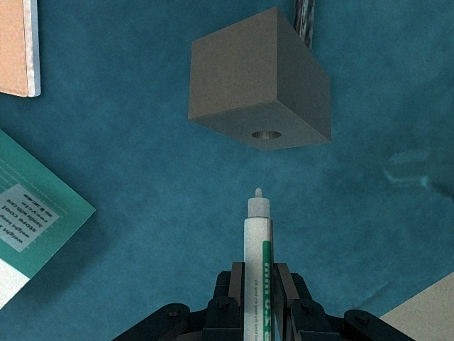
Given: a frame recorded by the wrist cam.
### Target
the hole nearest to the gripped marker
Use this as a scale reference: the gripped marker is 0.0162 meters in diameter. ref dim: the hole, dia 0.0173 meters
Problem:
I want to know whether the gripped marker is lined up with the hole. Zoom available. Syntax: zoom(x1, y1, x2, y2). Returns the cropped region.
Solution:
zoom(180, 100, 380, 300)
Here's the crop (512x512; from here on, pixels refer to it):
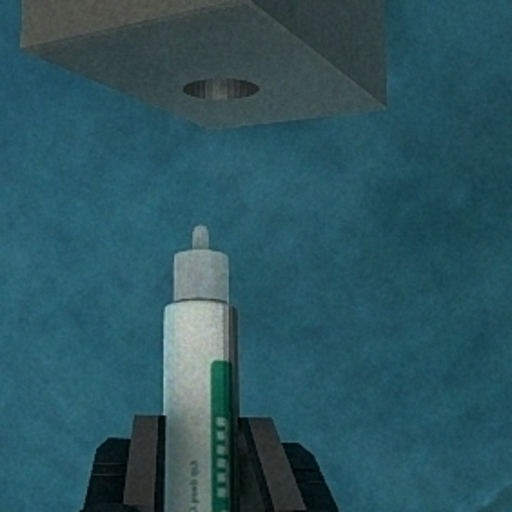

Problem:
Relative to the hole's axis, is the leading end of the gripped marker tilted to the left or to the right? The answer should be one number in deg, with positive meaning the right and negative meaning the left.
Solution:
-1

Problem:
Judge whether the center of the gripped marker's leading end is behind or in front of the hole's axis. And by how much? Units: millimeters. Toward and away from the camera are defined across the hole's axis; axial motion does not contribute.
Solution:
7.6 mm behind

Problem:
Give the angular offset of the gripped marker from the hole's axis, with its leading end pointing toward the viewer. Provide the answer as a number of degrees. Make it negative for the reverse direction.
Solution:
-12

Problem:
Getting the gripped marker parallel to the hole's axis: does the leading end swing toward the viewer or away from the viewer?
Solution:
Toward

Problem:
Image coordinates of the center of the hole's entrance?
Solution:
(220, 89)

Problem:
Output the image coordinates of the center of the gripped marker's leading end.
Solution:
(200, 225)

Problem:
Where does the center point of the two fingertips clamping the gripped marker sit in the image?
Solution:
(202, 476)

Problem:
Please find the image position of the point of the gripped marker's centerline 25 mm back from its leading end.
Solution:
(201, 334)

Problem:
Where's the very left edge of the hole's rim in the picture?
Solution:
(182, 89)

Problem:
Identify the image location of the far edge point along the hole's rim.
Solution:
(220, 99)

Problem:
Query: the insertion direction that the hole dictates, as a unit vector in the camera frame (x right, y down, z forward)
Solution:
[0.03, -0.99, 0.15]

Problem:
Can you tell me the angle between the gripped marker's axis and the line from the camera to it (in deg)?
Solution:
73

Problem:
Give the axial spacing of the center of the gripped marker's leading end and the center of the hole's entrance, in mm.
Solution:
30.3

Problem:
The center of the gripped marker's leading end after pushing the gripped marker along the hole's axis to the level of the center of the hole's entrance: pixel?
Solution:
(202, 98)

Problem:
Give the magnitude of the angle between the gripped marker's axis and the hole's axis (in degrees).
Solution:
12

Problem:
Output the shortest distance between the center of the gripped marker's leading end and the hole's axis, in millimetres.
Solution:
8.7
